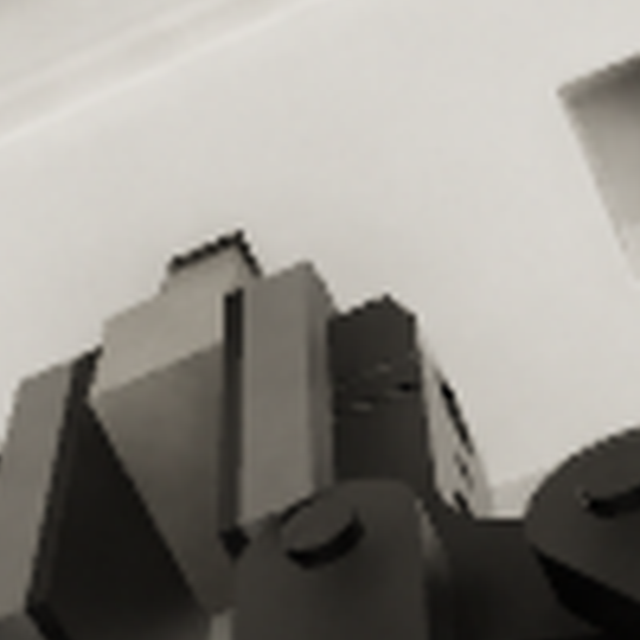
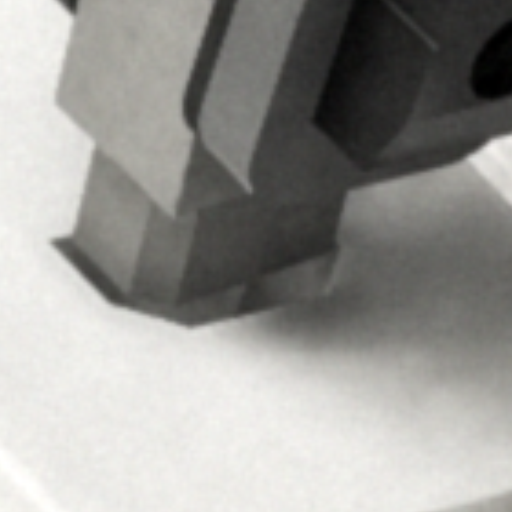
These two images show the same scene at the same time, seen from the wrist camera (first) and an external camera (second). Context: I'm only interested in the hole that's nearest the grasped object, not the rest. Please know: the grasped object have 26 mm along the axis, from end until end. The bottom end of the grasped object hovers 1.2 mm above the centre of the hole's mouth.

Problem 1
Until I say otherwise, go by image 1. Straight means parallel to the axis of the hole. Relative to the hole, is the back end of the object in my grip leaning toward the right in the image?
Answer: No
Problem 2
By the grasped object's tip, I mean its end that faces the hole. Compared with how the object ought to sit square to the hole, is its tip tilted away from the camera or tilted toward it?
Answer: Away from the camera
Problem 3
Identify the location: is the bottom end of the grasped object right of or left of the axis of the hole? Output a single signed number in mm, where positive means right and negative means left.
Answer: 0.2
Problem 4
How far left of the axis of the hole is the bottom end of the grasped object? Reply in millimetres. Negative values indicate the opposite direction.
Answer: -0.2
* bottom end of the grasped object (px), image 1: (237, 345)
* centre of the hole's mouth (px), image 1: (234, 340)
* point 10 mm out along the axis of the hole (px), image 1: (232, 399)
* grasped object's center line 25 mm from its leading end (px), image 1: (215, 479)
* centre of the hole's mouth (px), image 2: (213, 259)
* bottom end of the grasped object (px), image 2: (214, 241)
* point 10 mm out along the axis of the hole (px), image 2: (256, 129)
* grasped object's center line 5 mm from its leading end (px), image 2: (230, 178)
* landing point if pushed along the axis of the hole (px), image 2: (209, 256)
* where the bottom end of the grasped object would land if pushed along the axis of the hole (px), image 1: (237, 338)
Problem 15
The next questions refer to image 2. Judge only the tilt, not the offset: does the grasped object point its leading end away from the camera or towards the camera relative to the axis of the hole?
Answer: away
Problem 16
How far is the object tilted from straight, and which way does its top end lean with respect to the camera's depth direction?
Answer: 4.3 degrees, top end toward the camera
